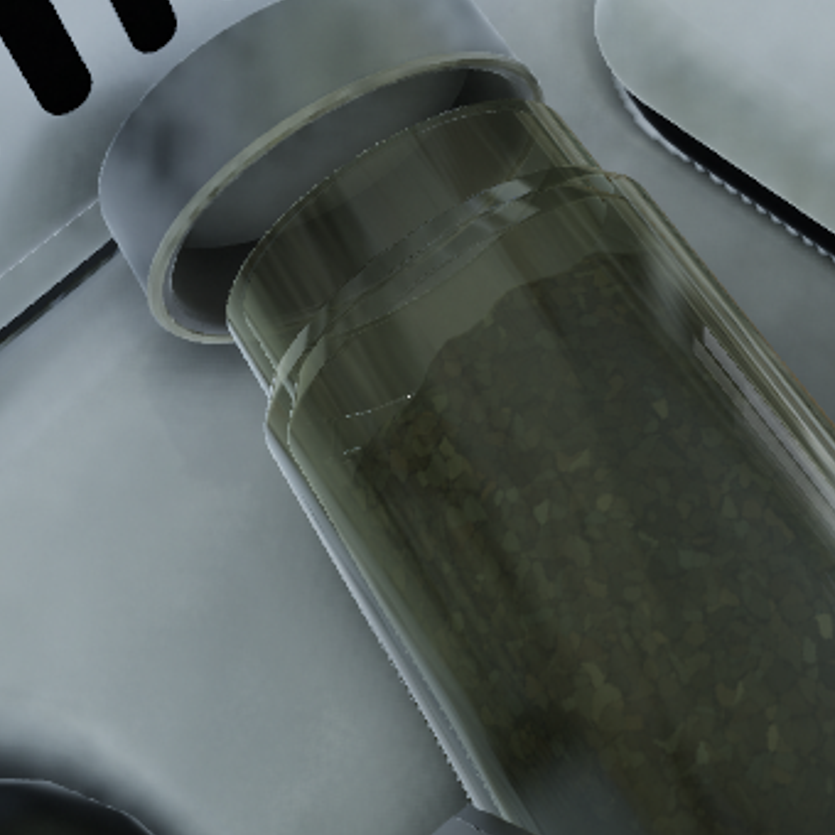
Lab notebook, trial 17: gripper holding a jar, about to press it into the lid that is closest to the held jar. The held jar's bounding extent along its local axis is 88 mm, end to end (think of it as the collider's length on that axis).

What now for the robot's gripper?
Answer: Shift the jar 2.5 mm to the left and 1.5 mm toward the viewer. Then guide it straight in.
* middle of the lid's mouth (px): (364, 206)
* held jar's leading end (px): (407, 227)
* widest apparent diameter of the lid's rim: 408 px
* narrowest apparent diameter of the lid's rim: 167 px
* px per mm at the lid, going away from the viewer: 4.0
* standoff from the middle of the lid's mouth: 4.1 mm
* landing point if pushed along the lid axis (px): (387, 198)
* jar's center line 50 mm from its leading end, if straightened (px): (689, 641)
